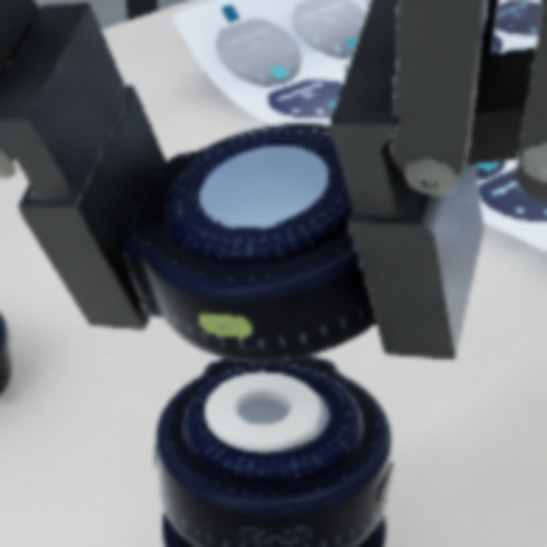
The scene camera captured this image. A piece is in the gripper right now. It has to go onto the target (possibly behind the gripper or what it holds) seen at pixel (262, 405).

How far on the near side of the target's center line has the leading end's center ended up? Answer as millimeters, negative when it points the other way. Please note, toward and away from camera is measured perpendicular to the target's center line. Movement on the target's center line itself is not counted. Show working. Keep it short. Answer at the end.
Leading end at (277, 269), target at (262, 405)
Gap along the axis ≈ 20.4 mm
Pushed straight on, it lands at (278, 412)
Its miss has a component of 7.3 px to the near side
Scale that way ≈ 5.18 px/mm
Offset = 7.3 / 5.18 = 1.4 mm
Answer: 1.4
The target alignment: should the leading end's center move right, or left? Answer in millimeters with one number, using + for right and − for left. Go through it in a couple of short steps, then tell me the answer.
Leading end at (277, 269), target at (262, 405)
Gap along the axis ≈ 20.4 mm
Pushed straight on, it lands at (278, 412)
Its miss has a component of 15.9 px right
Scale that way ≈ 8.24 px/mm
Offset = 15.9 / 8.24 = 1.9 mm
Answer: -1.9
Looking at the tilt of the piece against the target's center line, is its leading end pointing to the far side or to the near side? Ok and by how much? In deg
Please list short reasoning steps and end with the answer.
If it were straight, the piece would be seen about 58° from end-on
It's seen about 50° from end-on
Its back end leans 58 - 50 = 8° to the near side, so its leading end points to the far side
Answer: Far side, 8°
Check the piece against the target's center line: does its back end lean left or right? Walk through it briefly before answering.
Leading end at (277, 269)
10 mm back along its center line: (259, 200)
If it were straight, that would be at (276, 191)
The difference has a component of 17.3 px left
At about 9.34 px/mm, that's 17.3 / 9.34 = 1.9 mm
Its back end leans asin(1.9 / 10) = 11° that way, so its leading end points right
Answer: Left
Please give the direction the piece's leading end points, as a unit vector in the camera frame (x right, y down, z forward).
[0.25, 0.75, 0.62]
